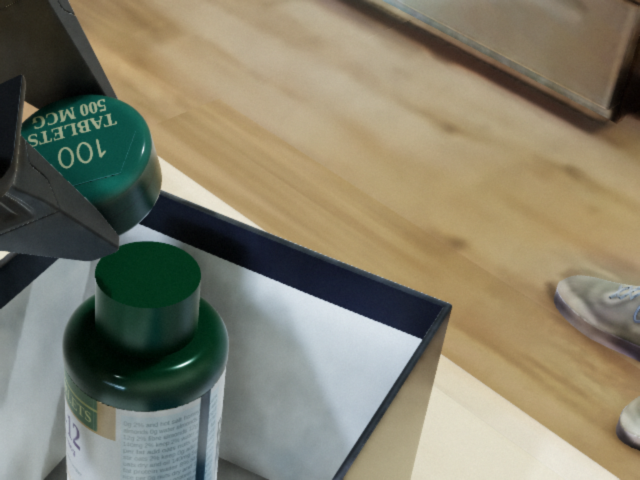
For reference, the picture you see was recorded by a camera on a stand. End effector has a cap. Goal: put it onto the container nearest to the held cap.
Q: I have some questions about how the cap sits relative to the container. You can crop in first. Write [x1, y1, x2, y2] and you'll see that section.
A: [0, 60, 300, 360]
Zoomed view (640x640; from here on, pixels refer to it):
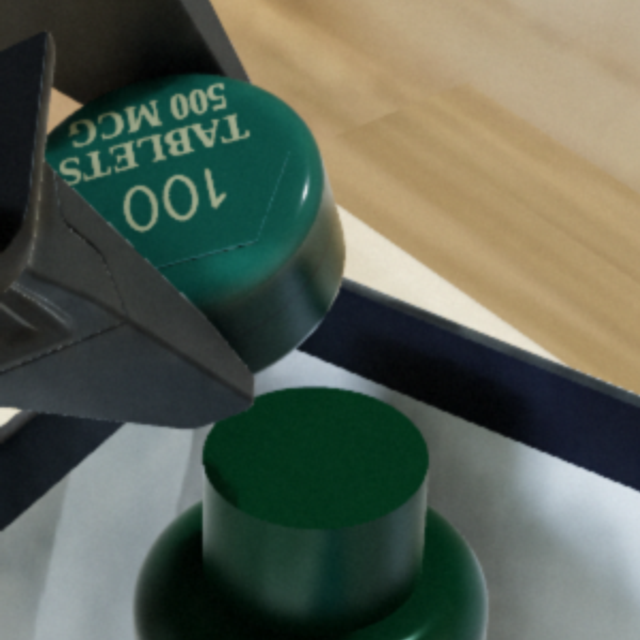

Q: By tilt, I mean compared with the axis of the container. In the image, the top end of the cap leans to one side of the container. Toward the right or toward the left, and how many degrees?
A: Toward the left, 13°

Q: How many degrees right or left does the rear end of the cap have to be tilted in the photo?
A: 13° right.

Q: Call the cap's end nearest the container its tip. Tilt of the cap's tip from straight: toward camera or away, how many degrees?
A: Away, 16°

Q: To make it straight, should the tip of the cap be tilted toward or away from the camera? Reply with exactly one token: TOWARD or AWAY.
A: TOWARD
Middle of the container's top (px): [316, 455]
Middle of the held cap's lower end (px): [196, 273]
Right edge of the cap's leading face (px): [347, 254]
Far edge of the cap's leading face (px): [190, 158]
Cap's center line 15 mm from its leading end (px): [167, 200]
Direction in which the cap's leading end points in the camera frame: [0.09, 0.57, 0.82]
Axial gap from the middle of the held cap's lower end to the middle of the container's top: 30.5 mm
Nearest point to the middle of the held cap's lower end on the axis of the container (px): [321, 276]
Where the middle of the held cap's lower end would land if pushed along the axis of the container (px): [198, 453]
